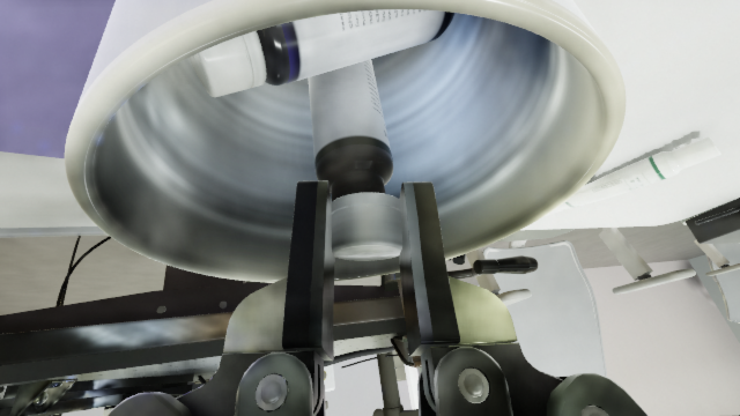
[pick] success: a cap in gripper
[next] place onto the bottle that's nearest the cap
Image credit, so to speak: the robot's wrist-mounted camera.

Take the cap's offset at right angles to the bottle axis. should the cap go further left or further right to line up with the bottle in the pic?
further left
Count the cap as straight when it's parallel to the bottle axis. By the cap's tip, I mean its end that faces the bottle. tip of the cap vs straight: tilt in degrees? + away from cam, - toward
-5°
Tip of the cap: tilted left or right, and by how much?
Right by 7°
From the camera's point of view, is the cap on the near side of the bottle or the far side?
The near side.
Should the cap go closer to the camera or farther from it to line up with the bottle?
Farther
